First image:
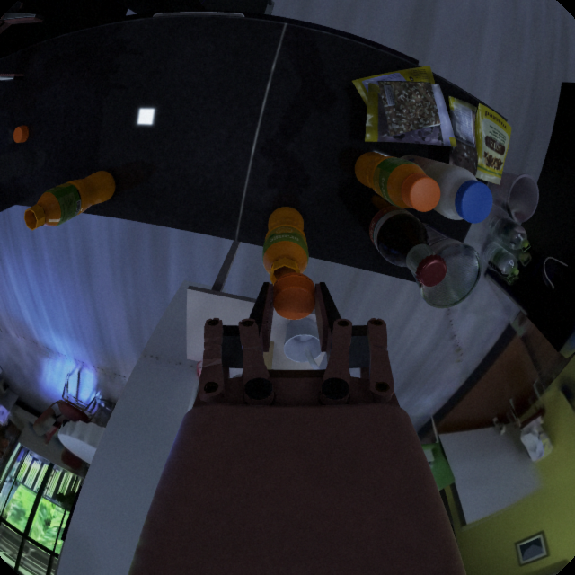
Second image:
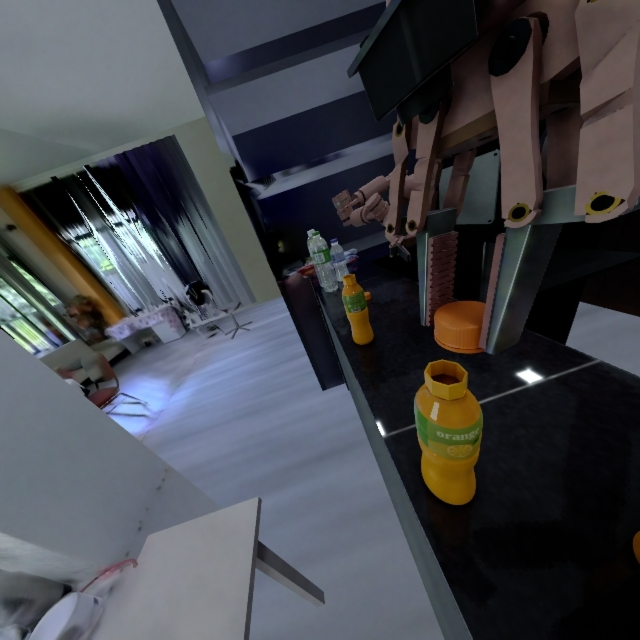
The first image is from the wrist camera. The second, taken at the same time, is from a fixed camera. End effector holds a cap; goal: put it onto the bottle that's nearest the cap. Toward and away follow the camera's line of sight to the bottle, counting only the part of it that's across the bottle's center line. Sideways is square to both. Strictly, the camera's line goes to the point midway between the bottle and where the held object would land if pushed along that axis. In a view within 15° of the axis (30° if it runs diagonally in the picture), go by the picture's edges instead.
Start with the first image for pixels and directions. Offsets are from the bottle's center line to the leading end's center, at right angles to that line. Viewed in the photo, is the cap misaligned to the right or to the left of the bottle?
Right
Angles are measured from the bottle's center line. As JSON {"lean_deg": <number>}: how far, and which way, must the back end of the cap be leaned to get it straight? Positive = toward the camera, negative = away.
{"lean_deg": 3.4}
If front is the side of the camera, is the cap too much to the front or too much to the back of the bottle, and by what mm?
Too much to the front, 7 mm.
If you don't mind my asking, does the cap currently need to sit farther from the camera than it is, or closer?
farther
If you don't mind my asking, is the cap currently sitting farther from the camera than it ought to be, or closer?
closer
